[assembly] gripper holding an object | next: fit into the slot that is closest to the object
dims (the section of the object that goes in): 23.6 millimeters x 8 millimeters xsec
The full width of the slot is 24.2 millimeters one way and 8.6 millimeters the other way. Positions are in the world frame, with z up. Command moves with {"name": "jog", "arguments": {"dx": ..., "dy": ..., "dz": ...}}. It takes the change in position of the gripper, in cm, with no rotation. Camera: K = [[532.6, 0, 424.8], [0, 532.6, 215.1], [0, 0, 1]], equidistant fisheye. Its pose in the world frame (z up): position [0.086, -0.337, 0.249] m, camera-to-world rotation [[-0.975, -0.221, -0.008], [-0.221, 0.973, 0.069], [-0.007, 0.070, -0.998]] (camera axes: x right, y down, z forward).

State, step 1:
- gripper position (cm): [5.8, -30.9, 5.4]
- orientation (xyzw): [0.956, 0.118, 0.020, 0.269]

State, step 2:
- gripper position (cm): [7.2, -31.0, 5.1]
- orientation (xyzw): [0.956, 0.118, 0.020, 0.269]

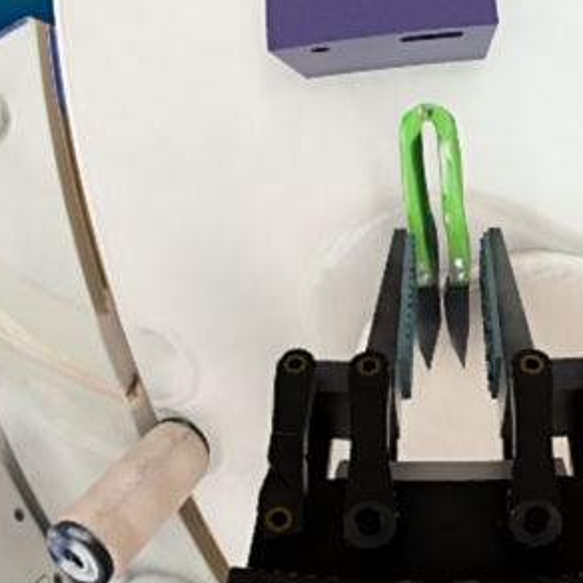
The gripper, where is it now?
[7.2, -31.0, 5.1]

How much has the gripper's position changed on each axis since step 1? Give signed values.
[1.4, -0.1, -0.3]
